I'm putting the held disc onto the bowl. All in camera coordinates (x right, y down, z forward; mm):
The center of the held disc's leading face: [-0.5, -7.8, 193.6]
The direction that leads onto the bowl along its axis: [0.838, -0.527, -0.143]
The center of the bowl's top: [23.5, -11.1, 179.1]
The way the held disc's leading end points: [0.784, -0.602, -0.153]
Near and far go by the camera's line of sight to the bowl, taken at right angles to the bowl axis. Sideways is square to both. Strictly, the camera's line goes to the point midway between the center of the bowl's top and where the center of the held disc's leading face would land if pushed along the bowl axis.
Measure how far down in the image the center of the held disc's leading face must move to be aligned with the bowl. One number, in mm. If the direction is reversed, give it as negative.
9.9
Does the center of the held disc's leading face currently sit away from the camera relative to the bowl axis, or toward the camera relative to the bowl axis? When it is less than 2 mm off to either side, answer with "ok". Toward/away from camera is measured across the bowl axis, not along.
Away
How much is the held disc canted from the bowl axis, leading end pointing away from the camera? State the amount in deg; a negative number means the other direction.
-1
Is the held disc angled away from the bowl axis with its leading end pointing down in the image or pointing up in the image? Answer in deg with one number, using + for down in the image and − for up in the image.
-5
